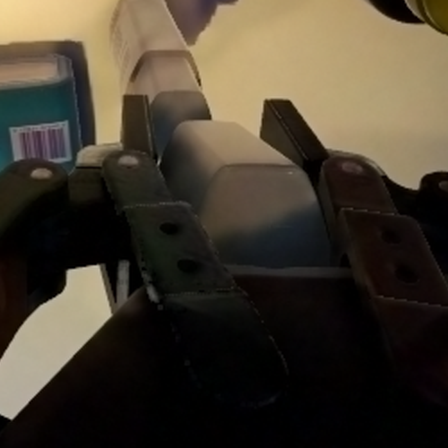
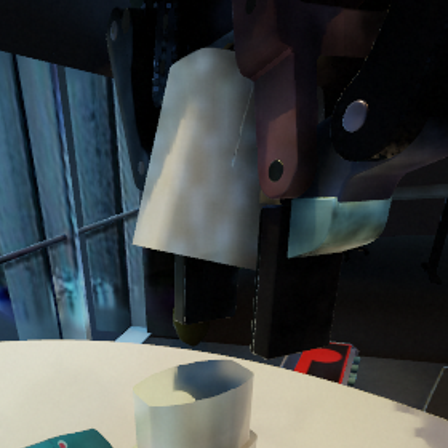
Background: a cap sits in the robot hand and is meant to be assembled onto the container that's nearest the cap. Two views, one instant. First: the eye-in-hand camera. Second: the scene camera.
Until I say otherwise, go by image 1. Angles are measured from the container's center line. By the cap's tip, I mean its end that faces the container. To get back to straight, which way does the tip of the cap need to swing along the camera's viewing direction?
Toward the camera
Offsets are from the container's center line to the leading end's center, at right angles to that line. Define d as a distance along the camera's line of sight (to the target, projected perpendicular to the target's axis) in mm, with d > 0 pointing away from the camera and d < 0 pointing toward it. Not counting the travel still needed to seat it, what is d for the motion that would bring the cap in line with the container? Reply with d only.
4.8
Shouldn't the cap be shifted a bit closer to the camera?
No
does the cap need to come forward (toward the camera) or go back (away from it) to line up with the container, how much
back, 4.8 mm
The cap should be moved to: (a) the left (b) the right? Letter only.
a
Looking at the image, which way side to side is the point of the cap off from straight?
Left
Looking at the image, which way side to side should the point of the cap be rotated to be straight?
Right
